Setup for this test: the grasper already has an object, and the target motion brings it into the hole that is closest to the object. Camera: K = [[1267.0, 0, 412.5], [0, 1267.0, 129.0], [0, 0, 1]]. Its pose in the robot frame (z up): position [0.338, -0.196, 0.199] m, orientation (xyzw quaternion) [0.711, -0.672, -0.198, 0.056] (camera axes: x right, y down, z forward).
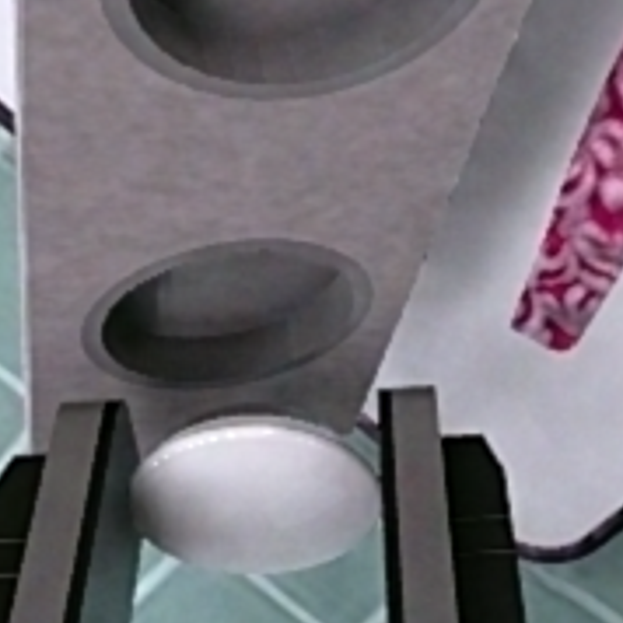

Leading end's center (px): [258, 451]
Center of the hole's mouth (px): [230, 320]
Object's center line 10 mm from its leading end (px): [255, 526]
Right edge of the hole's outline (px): [355, 296]
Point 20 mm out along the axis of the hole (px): [257, 477]
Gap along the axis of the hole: 13 mm
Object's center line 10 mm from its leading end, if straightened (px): [272, 532]
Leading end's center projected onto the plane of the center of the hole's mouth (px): [241, 352]
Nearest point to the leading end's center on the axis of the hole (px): [248, 421]
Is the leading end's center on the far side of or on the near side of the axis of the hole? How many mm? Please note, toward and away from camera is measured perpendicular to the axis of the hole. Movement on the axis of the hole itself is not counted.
Far side, 9 mm
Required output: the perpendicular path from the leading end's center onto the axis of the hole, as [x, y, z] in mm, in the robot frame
[7.2, -0.5, 4.7]
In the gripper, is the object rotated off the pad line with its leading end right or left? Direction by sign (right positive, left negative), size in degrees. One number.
0
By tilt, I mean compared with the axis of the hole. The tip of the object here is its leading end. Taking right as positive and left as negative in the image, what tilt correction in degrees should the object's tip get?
-10°
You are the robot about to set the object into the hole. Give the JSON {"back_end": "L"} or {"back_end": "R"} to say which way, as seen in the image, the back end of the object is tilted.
{"back_end": "L"}
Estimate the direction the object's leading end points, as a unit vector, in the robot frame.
[0.35, 0.25, -0.90]
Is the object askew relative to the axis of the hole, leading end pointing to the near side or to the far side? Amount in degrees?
Far side, 12°
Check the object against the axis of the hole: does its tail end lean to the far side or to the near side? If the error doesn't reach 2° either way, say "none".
Near side
